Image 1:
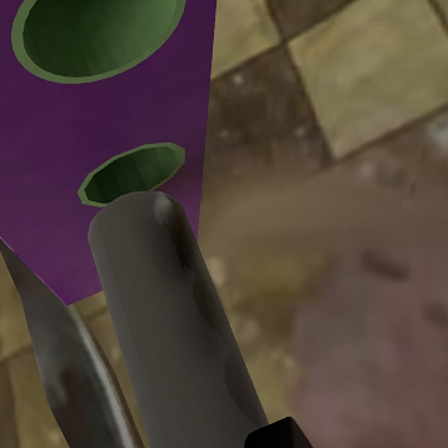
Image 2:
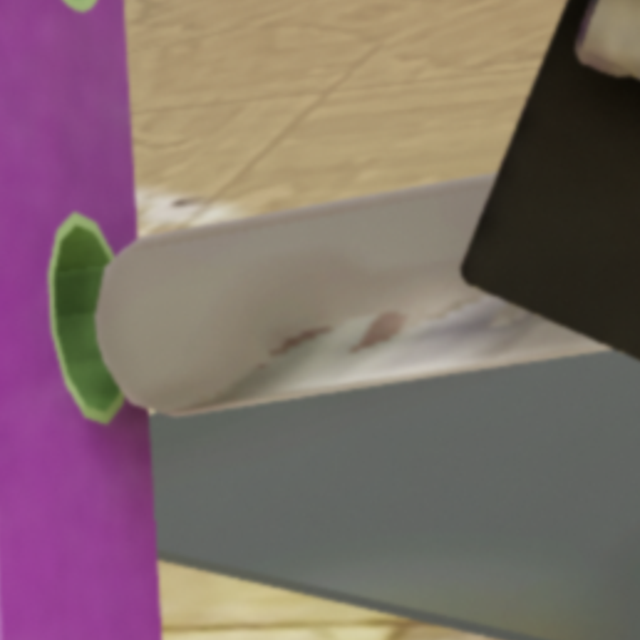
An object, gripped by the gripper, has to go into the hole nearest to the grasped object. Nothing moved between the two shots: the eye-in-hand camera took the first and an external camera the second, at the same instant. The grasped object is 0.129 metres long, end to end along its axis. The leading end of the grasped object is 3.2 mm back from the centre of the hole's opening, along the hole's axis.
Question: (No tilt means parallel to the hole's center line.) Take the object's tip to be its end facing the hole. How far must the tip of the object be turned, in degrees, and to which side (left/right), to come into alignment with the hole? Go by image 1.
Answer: 4 degrees, left

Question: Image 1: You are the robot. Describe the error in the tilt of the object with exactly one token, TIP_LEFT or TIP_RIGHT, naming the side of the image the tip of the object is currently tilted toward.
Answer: TIP_RIGHT

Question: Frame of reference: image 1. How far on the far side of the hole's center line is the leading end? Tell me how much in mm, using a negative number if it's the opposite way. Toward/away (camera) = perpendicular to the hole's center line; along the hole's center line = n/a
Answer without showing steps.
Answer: +2.3

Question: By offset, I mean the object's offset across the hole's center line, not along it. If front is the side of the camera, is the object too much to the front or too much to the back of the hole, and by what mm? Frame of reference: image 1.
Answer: Too much to the back, 2.3 mm.

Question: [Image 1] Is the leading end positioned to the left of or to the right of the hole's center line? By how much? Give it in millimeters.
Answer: Left, 2.9 mm

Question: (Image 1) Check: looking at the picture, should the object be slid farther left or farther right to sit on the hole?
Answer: Farther right
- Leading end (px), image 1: (127, 199)
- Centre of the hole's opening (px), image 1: (133, 176)
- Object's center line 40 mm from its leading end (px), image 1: (198, 406)
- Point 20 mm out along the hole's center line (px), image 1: (173, 266)
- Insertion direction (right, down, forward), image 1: [-0.40, -0.81, 0.42]
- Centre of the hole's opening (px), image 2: (90, 318)
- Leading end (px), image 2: (109, 333)
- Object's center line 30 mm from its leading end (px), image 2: (362, 293)
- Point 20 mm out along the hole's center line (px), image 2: (260, 295)
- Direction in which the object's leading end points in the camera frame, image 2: [-0.90, 0.14, 0.41]
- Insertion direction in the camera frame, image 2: [-0.93, 0.12, 0.35]
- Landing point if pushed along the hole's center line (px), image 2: (82, 337)
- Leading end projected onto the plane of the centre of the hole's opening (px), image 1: (121, 186)
